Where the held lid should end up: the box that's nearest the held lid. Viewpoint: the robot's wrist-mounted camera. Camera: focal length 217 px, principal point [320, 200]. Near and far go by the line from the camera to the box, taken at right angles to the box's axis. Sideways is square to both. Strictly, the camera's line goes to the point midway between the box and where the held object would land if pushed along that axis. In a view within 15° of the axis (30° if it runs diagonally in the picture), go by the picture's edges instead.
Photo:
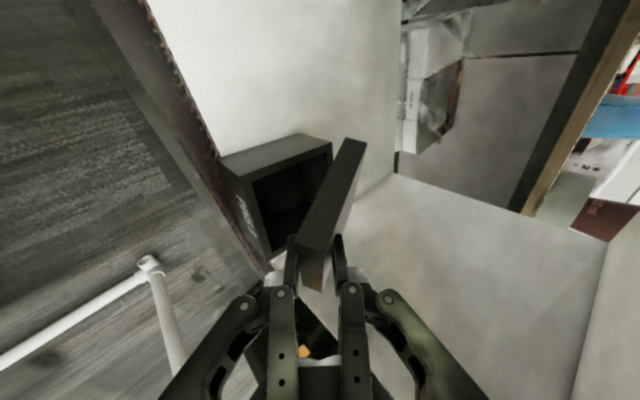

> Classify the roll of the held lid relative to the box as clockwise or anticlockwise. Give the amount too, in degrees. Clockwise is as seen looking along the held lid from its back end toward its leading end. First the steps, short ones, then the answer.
Across its leading end, its midline runs from [299, 269] to [340, 176]
Matched to the box, that would run from [298, 261] to [338, 186]
So it's rolled about 15° anticlockwise
=> Anticlockwise, 15°

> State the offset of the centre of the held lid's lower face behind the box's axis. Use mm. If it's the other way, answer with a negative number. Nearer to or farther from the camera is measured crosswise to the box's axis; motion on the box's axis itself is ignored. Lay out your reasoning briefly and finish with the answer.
Leading end at [322, 216], box at [299, 202]
Gap along the axis ≈ 39.5 mm
Pushed straight on, it lands at [296, 199]
Its miss has a component of 3.7 px toward the viewer
Scale that way ≈ 0.72 px/mm
Offset = 3.7 / 0.72 = 5.1 mm
=> -5.1

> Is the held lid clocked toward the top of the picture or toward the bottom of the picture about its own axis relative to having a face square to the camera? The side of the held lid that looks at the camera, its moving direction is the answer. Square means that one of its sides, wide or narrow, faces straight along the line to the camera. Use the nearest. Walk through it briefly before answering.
Across its leading end, its midline runs from [299, 269] to [340, 176]
Square to the camera, that would run from [304, 270] to [340, 164]
So it's rolled about 29° toward the top of the picture
=> Up

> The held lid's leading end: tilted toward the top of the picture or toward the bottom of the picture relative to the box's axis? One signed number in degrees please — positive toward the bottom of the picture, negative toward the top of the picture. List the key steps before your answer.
Leading end at [322, 216]
10 mm back along its center line: [333, 220]
If it were straight, that would be at [330, 221]
The difference has a component of 2.8 px toward the top of the picture
At about 1.16 px/mm, that's 2.8 / 1.16 = 2.4 mm
Its back end leans asin(2.4 / 10) = 14° that way, so its leading end points toward the bottom of the picture
=> 14

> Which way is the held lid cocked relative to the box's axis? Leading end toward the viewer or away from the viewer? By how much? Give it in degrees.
Toward, 29°

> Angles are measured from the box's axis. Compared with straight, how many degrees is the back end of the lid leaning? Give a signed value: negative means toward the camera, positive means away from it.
+29°

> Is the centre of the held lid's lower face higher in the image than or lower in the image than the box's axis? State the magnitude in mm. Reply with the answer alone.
Higher, 1.3 mm

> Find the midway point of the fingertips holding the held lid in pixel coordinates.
[315, 242]

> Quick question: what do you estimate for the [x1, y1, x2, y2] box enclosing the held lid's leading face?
[293, 136, 345, 285]

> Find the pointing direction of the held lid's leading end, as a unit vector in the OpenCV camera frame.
[-0.93, -0.30, 0.20]

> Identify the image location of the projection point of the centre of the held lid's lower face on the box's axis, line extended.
[324, 219]
